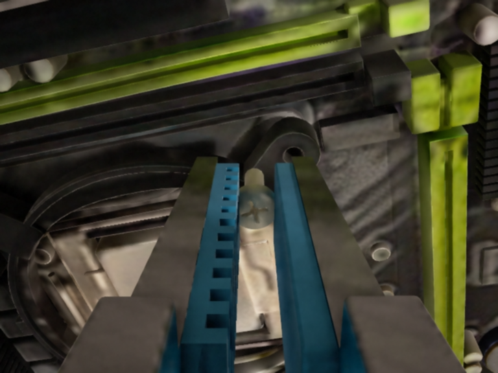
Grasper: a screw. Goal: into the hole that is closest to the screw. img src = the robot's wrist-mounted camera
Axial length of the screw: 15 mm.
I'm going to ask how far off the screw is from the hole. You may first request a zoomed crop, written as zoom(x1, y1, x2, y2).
zoom(180, 90, 330, 240)
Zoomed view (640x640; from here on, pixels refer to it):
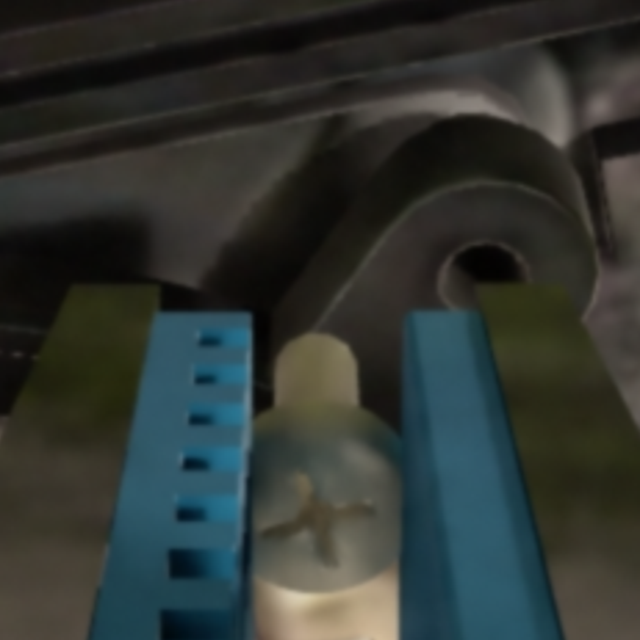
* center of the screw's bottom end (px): (315, 367)
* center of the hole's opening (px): (484, 281)
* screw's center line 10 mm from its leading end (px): (316, 462)
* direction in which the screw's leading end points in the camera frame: [0.01, -0.44, 0.90]
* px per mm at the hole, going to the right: 19.6

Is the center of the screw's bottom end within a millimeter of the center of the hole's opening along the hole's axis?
no
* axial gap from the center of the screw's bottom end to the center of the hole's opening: 8 mm
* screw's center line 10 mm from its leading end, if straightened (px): (317, 490)
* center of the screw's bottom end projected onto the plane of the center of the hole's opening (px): (314, 283)
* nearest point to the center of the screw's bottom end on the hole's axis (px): (496, 365)

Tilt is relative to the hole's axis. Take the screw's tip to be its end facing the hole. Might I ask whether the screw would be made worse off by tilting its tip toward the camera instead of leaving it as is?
No
